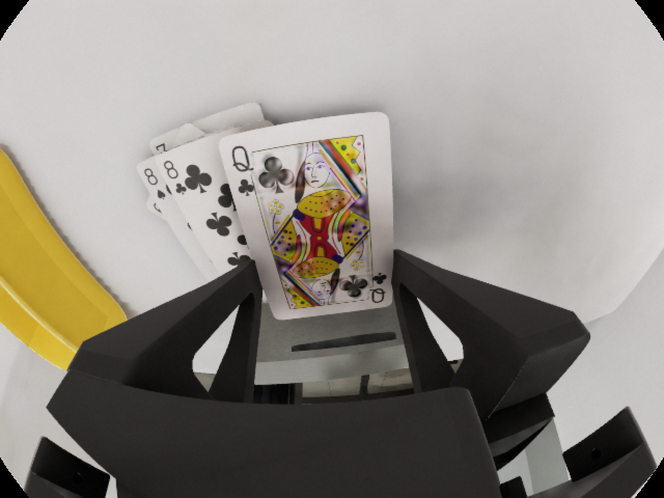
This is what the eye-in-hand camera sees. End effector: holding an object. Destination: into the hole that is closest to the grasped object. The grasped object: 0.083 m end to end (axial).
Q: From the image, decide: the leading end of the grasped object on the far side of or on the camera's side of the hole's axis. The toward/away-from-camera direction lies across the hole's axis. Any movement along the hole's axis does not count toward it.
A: camera's side
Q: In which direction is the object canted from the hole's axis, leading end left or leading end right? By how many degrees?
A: 4° left
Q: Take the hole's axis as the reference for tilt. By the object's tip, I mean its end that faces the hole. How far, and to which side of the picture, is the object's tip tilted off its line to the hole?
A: 4° to the left
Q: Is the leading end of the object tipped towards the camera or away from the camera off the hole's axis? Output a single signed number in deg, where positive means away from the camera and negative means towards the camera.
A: -9
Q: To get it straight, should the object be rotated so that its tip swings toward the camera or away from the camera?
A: Away from the camera
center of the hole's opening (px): (343,342)
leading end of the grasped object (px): (333,313)
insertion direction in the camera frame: [0.16, 0.71, 0.68]
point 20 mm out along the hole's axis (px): (337,324)
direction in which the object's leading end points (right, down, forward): [0.13, 0.82, 0.56]
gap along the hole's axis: 34.2 mm
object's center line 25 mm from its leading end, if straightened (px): (323,279)
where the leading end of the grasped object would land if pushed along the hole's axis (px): (343,345)
